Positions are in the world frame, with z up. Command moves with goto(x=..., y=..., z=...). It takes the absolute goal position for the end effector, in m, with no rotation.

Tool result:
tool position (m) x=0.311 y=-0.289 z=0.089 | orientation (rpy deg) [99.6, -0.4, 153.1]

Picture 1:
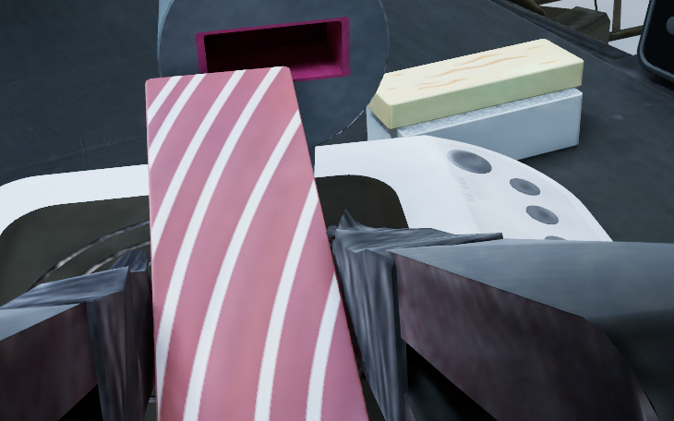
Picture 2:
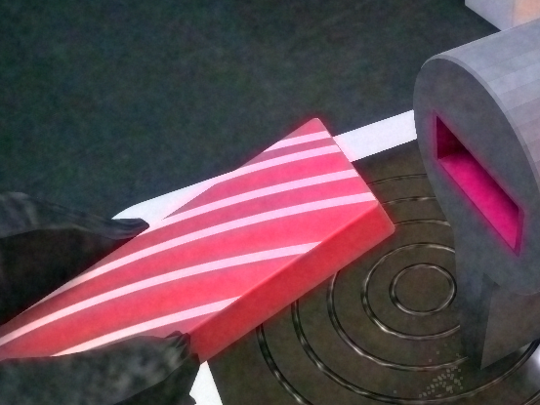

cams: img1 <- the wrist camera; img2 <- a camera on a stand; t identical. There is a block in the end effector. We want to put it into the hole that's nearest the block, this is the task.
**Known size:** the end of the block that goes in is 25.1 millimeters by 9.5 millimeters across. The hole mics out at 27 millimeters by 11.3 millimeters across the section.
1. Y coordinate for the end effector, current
-0.289 m
